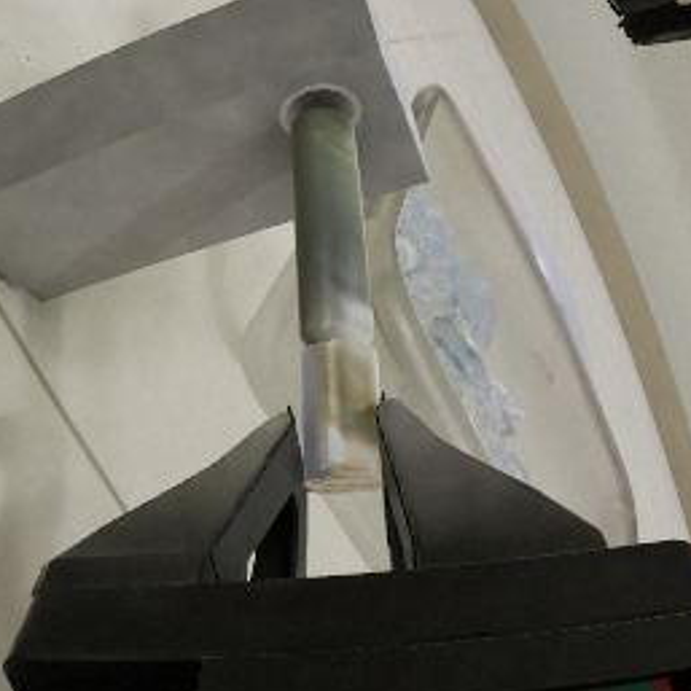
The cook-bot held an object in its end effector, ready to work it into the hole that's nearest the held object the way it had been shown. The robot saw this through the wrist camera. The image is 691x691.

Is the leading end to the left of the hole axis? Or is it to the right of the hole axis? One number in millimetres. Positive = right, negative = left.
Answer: -0.3
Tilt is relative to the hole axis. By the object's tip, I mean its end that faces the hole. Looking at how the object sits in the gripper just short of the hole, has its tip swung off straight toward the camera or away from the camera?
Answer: Its tip has swung 6° toward the camera.
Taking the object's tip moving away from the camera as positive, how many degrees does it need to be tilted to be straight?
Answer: 6°
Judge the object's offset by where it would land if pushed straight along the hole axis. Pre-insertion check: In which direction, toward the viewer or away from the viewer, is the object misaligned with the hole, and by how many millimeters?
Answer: Away from the viewer, 2.3 mm
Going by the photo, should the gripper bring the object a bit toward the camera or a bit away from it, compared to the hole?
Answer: A bit toward the camera, 2.3 mm.
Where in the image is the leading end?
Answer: (321, 125)
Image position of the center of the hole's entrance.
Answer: (320, 114)
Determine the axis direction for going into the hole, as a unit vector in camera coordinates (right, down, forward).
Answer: [-0.06, -0.90, 0.43]
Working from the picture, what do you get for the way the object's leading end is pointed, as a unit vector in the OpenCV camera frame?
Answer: [-0.01, -0.95, 0.32]
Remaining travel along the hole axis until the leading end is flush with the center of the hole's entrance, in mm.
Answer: 1.3 mm
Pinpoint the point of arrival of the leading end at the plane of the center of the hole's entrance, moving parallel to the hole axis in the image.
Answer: (320, 121)
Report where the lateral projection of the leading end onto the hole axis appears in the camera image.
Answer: (321, 118)
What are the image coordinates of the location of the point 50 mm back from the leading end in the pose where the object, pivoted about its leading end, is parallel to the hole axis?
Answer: (350, 311)
